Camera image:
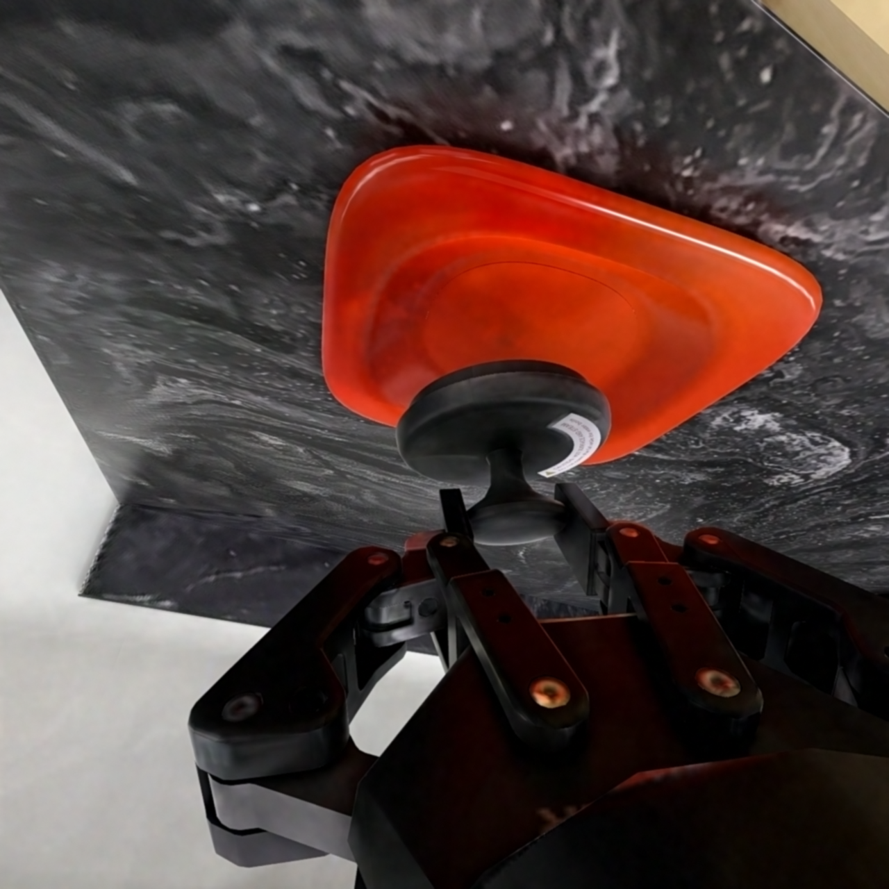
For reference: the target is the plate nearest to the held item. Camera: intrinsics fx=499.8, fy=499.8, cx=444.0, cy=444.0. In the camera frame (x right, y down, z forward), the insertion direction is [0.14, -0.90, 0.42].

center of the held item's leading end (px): (498, 412)
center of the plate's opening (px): (521, 373)
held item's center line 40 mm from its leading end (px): (512, 518)
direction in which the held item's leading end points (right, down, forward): [-0.07, -0.90, 0.42]
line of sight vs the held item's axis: 62 degrees
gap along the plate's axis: 17.6 mm
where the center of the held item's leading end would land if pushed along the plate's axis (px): (503, 371)
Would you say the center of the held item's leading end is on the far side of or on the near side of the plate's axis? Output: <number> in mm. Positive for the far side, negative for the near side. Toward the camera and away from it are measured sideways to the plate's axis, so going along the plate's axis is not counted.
0.1
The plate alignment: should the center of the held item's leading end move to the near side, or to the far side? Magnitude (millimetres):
near side, 0.1 mm
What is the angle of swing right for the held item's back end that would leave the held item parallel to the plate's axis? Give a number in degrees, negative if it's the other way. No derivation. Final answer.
-12
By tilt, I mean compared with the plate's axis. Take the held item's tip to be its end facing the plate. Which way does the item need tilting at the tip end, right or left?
Right
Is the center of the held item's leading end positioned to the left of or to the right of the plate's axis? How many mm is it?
left, 6.9 mm
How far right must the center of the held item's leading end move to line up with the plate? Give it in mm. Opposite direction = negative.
6.9
